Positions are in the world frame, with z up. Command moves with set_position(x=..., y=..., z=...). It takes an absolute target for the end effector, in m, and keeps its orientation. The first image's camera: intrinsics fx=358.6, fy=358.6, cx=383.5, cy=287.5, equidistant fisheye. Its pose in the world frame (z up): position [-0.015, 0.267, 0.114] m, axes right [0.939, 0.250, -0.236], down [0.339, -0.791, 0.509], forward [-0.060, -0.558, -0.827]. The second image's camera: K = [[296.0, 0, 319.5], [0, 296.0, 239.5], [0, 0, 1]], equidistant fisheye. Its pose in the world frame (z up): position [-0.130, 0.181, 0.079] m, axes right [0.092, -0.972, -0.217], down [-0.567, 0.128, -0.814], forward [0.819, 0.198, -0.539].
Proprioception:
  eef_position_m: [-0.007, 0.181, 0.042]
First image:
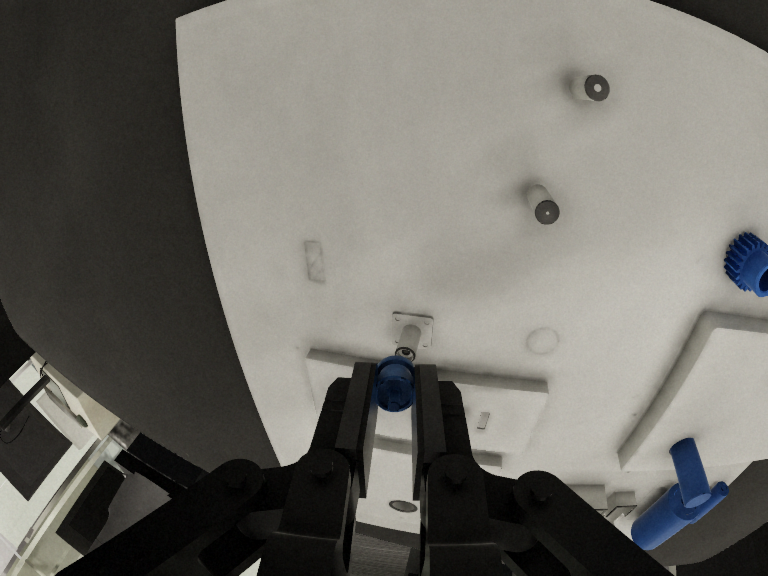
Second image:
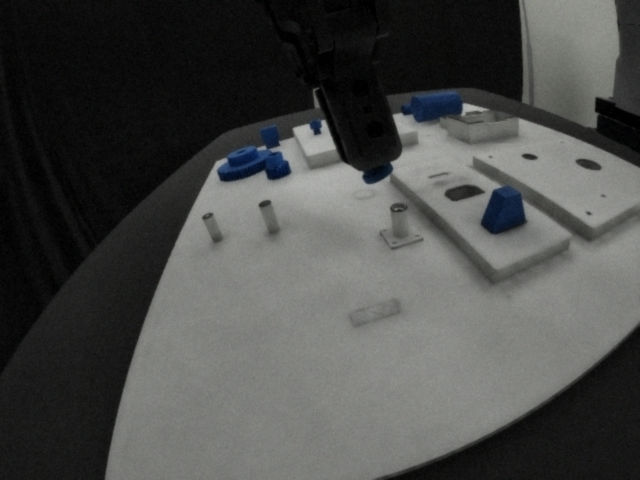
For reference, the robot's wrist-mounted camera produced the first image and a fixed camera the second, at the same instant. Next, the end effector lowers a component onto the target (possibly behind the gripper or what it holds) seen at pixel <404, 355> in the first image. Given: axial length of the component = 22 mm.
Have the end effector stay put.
set_position(x=-0.007, y=0.181, z=0.042)

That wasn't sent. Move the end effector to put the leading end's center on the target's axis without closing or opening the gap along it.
set_position(x=-0.005, y=0.174, z=0.042)
